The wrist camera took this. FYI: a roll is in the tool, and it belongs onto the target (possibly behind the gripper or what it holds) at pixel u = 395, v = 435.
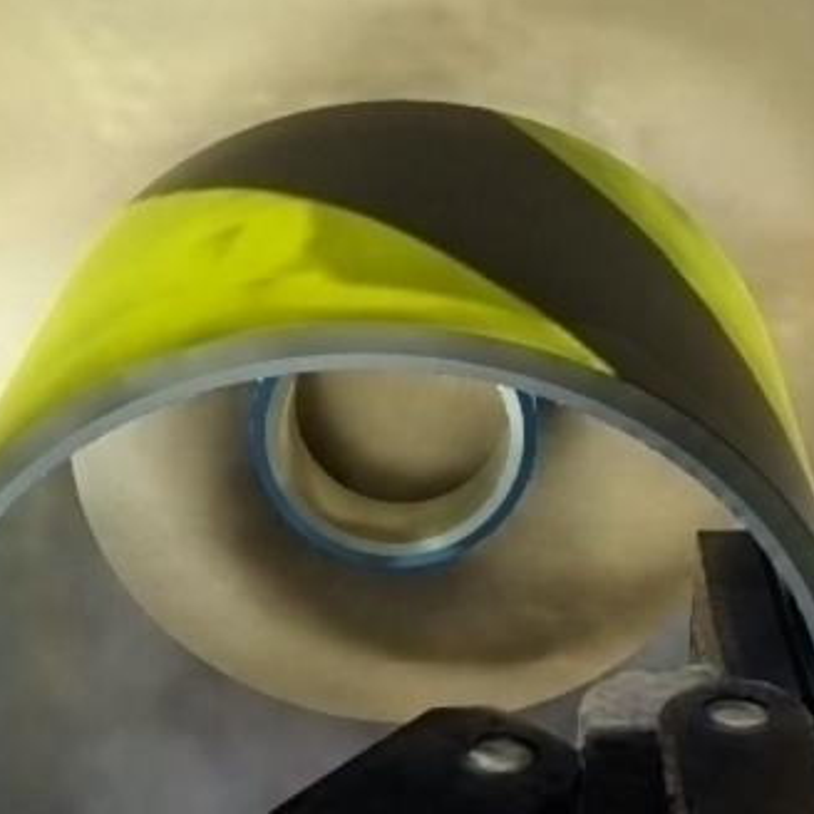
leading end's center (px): [412, 452]
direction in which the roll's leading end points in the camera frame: [-0.03, -0.39, 0.92]
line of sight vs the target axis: 20 deg
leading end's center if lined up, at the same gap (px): [390, 458]
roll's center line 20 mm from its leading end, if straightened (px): [400, 520]
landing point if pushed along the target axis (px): [416, 428]

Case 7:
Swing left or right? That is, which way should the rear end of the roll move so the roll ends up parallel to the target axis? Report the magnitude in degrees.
2 deg left

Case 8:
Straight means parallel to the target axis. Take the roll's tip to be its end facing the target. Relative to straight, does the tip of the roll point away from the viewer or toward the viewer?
toward

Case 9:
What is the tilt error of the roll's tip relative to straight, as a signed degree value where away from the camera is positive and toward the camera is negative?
-10°

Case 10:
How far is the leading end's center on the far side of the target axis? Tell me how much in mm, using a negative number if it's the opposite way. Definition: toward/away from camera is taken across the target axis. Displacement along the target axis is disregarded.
-1.3

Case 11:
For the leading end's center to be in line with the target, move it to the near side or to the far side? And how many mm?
1.3 mm to the far side
